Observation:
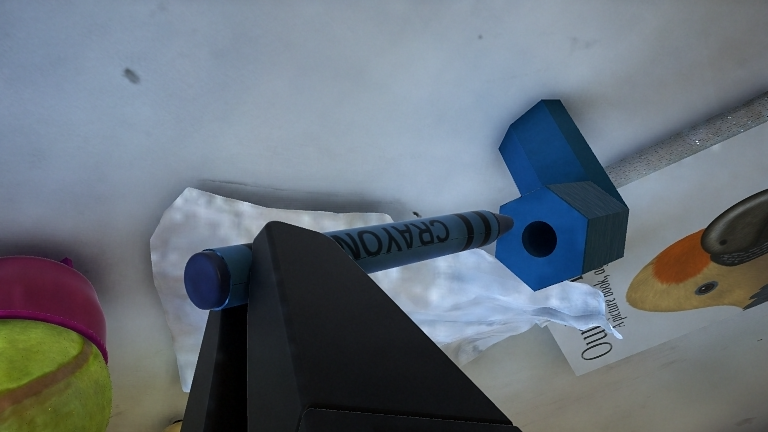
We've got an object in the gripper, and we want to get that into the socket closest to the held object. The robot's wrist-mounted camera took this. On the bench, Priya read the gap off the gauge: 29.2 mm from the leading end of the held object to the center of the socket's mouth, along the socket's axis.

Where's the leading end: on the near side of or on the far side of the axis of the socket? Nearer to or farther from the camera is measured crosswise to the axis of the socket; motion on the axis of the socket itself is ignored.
Near side
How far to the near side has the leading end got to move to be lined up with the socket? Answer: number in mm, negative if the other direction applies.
-6.3
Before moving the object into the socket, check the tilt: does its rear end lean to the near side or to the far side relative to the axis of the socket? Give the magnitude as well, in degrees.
1° to the far side
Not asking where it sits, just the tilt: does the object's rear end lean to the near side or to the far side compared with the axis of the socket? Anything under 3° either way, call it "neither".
neither
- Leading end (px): (507, 223)
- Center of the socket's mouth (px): (539, 239)
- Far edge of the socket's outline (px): (522, 242)
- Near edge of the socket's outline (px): (556, 235)
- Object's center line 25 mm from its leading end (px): (451, 233)
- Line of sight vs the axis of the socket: 24°
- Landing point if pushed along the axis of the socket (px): (555, 213)
